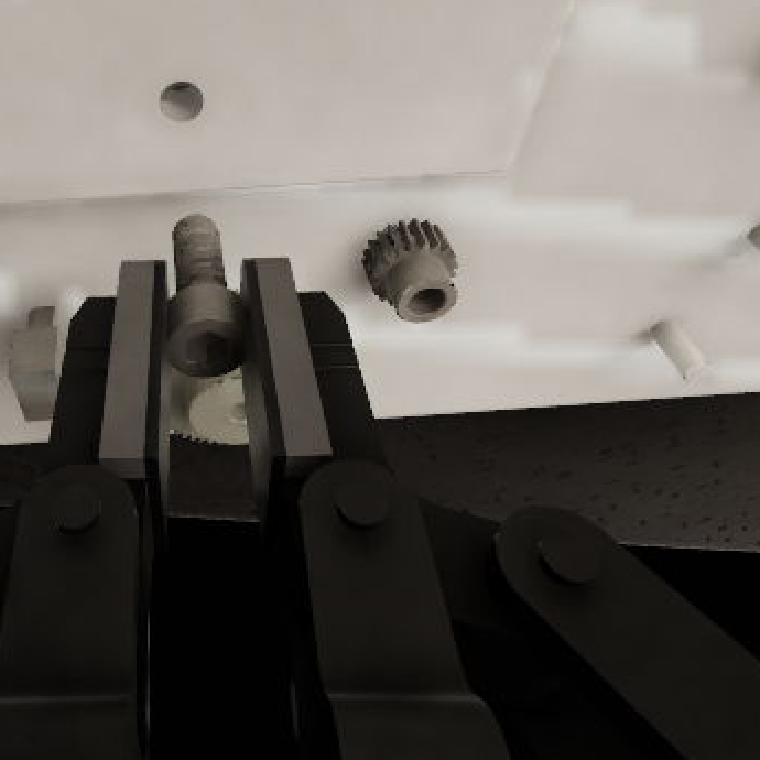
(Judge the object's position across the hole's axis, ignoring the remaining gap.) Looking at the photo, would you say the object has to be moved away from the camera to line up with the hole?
No
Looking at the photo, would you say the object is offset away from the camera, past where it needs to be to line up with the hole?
Yes
